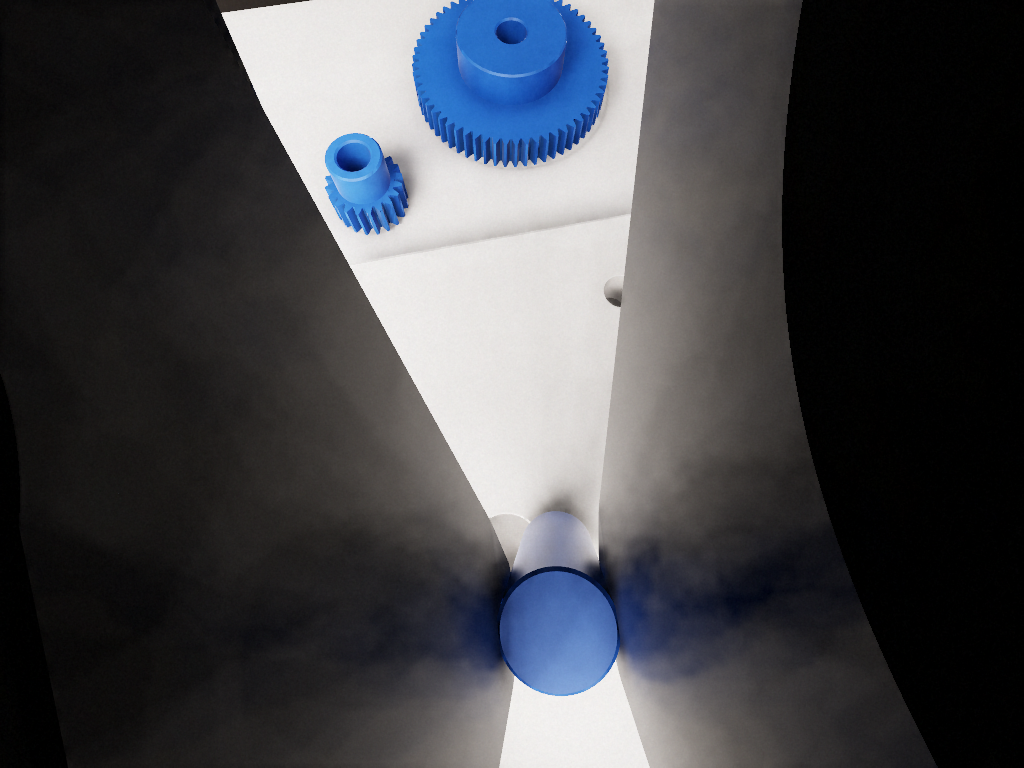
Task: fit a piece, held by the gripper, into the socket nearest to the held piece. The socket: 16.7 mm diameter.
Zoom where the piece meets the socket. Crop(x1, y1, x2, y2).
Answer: crop(410, 430, 720, 740)
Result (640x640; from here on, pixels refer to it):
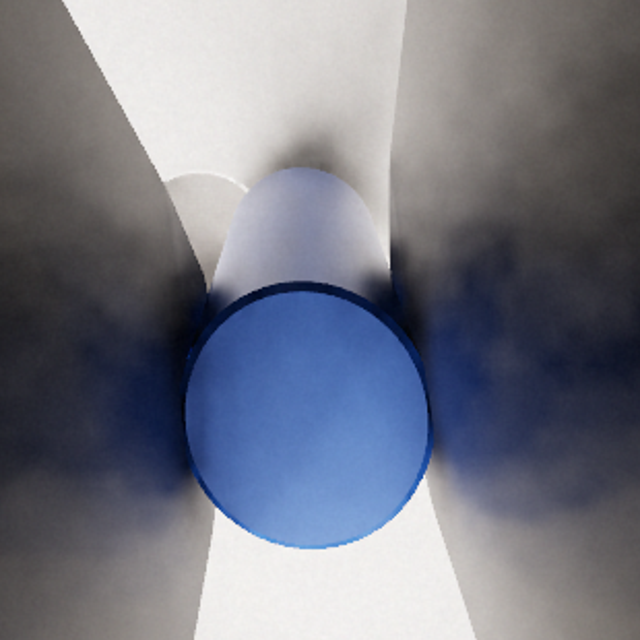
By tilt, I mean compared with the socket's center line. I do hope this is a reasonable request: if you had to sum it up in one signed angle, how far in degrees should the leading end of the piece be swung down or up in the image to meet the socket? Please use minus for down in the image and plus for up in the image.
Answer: -9°
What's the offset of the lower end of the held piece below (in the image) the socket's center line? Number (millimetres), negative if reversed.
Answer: -1.0
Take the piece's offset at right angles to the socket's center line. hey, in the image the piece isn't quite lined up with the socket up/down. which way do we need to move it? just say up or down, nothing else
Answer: down
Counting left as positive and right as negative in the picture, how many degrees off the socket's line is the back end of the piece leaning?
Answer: 6°
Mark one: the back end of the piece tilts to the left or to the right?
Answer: left
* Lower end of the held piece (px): (302, 241)
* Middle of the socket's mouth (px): (200, 248)
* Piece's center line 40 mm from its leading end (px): (304, 364)
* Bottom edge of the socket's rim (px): (200, 329)
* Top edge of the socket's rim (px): (200, 171)
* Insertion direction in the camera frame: [-0.02, 0.25, 0.97]
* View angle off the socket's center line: 4°
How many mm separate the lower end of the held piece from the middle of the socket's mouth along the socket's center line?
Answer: Hard to tell when looking along the axis: probably 0 to 8 mm. A side view would settle it.
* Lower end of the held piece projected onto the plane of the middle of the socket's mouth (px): (298, 239)
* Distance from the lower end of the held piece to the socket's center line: 11.2 mm
